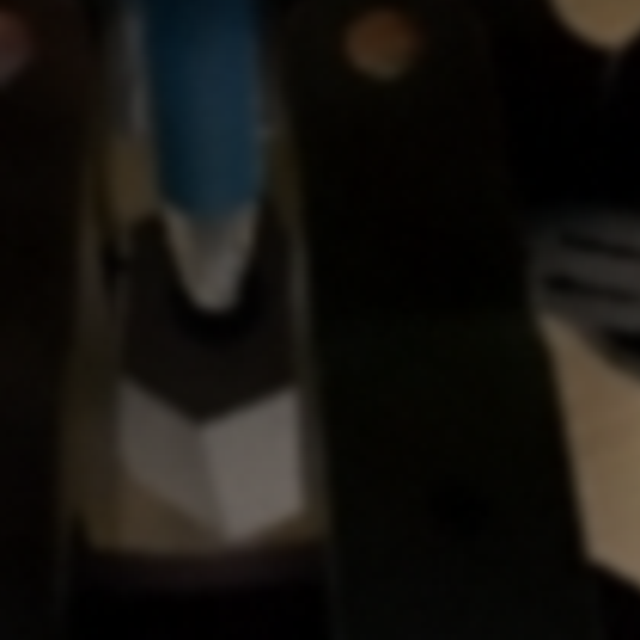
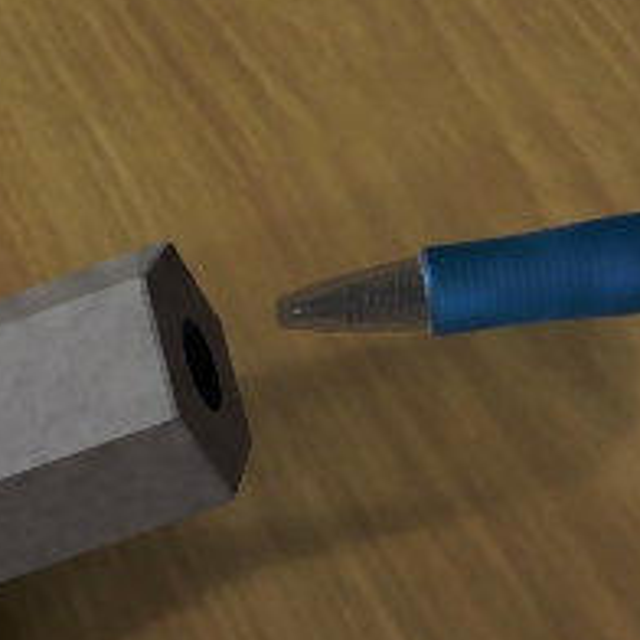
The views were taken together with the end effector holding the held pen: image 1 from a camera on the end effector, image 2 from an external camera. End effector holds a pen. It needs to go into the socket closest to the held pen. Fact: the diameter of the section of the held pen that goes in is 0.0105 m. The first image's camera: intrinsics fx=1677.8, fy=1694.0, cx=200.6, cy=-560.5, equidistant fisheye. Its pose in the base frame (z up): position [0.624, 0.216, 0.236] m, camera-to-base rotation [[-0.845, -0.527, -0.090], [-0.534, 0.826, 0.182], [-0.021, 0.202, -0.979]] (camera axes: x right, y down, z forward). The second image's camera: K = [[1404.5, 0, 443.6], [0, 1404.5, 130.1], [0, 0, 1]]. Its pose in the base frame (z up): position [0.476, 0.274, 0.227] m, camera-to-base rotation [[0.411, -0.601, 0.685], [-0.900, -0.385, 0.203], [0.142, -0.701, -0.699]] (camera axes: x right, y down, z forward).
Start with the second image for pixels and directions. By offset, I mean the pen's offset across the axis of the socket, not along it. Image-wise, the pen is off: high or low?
High
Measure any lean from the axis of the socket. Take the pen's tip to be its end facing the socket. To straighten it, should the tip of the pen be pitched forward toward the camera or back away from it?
The tip should be pitched back away from the camera.
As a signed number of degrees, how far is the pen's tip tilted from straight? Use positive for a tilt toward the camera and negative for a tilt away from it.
+10°
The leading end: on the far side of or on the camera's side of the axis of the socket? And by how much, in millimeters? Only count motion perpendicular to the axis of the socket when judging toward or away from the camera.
4.2 mm to the camera's side
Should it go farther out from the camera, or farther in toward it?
Farther out from the camera, 4.2 mm.
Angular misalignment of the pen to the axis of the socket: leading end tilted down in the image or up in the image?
up
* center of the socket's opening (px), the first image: (218, 298)
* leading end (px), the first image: (213, 296)
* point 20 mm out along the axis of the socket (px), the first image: (201, 213)
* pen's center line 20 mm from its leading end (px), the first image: (209, 162)
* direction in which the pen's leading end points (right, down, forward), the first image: [0.03, 0.94, 0.35]
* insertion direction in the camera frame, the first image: [0.09, 0.81, 0.57]
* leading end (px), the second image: (275, 313)
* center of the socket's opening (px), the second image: (201, 364)
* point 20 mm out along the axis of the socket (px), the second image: (366, 306)
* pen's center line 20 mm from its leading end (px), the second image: (453, 289)
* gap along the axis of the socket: 10.8 mm
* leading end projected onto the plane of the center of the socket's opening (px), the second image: (185, 345)
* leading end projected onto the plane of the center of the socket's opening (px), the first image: (222, 338)
